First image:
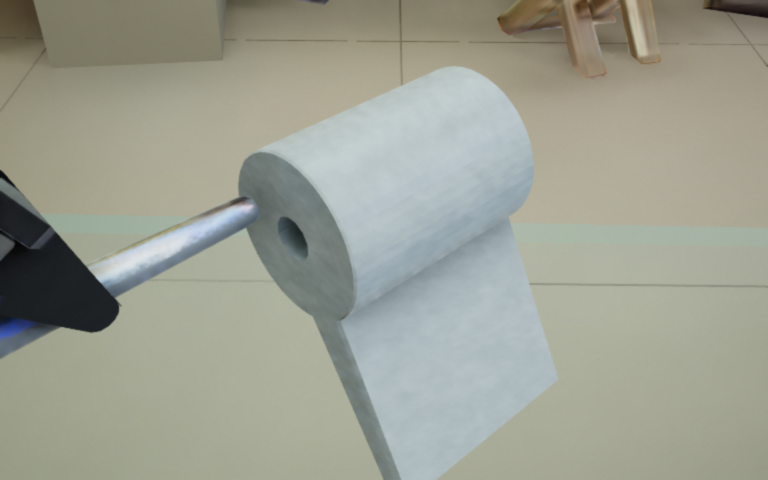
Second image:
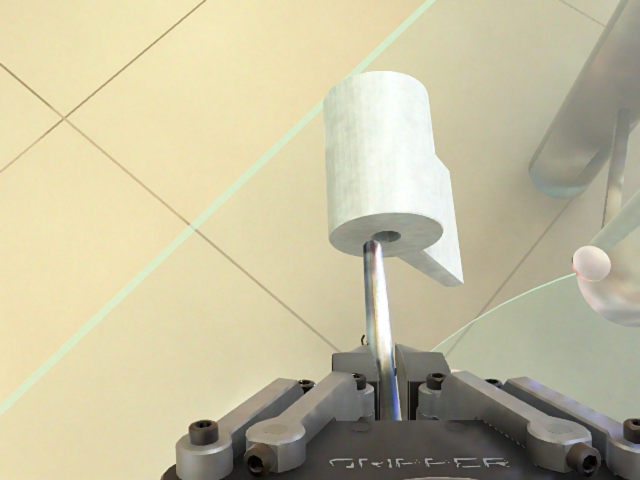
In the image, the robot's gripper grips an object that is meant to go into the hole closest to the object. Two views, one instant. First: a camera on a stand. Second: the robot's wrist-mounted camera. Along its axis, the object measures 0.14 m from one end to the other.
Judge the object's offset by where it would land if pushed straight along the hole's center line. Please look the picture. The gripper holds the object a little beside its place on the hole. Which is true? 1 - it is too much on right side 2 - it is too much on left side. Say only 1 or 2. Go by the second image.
2
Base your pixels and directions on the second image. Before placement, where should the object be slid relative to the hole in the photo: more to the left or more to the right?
It should be slid more to the right.
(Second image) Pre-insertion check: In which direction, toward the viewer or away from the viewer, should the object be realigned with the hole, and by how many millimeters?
Away from the viewer, 9 mm
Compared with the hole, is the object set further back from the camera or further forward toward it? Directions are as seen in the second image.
Further forward
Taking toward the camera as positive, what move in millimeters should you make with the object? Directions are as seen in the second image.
-9 mm
